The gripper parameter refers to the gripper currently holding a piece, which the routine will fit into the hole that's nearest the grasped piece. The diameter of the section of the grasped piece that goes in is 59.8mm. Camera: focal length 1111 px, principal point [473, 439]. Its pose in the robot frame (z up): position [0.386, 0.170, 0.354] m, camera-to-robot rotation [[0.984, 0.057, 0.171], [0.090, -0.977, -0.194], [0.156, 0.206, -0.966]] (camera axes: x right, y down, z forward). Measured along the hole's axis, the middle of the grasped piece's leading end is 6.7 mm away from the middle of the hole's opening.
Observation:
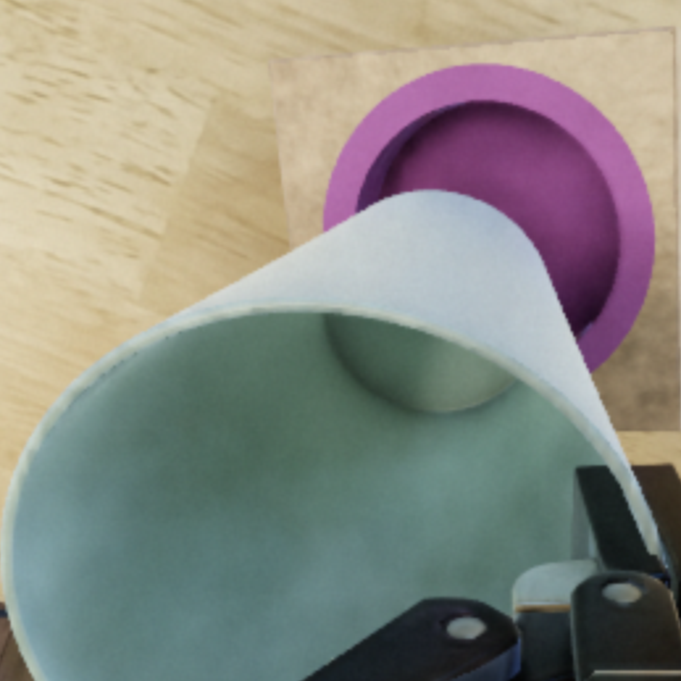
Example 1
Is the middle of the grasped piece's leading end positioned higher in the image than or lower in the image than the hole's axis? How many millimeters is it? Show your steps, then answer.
Leading end at [434, 306], hole at [483, 243]
Gap along the axis ≈ 6.7 mm
Pushed straight in, it lands at [442, 300]
Its miss has a component of 59.4 px toward the bottom of the picture
Scale that way ≈ 4.15 px/mm
Offset = 59.4 / 4.15 = 14.3 mm
Answer: Lower, 14.3 mm
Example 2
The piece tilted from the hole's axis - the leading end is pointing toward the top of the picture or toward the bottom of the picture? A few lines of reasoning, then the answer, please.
Leading end at [434, 306]
50 mm back along its center line: [407, 388]
If it were straight, that would be at [367, 356]
The difference has a component of 30.5 px toward the bottom of the picture
At about 4.93 px/mm, that's 30.5 / 4.93 = 6.2 mm
Its tail end leans asin(6.2 / 50) = 7° that way, so its leading end points toward the top of the picture
Answer: Up
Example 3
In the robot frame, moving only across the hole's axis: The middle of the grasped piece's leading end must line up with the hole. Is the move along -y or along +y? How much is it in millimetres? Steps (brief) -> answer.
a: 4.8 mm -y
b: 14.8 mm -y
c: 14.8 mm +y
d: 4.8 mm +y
Move right ≈ 10.2 mm, along [0.92, 0.06, 0.38]
Move toward the bottom of the picture ≈ -14.3 mm, along [0.11, -0.99, -0.11]
y: 10.2 × 0.06 + -14.3 × -0.99 = 14.8 mm
Answer: c
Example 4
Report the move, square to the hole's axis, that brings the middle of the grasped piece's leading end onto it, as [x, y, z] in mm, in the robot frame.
[7.9, 14.7, 5.4]
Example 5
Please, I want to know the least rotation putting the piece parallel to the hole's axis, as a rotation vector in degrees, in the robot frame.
[-6, -9, -4]
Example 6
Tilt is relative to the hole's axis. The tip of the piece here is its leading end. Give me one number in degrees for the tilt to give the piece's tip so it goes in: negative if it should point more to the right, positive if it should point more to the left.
-9°
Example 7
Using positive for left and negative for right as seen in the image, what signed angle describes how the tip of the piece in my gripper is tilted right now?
9°
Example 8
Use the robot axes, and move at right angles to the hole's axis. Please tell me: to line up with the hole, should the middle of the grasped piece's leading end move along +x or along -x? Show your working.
Move right ≈ 10.2 mm, along [0.92, 0.06, 0.38]
Move toward the bottom of the picture ≈ -14.3 mm, along [0.11, -0.99, -0.11]
x: 10.2 × 0.92 + -14.3 × 0.11 = 7.8 mm
Answer: +x
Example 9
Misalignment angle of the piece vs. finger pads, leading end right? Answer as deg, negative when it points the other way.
+8
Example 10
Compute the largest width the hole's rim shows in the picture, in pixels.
276 px
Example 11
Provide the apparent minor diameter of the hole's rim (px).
263 px
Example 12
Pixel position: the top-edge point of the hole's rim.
[483, 100]
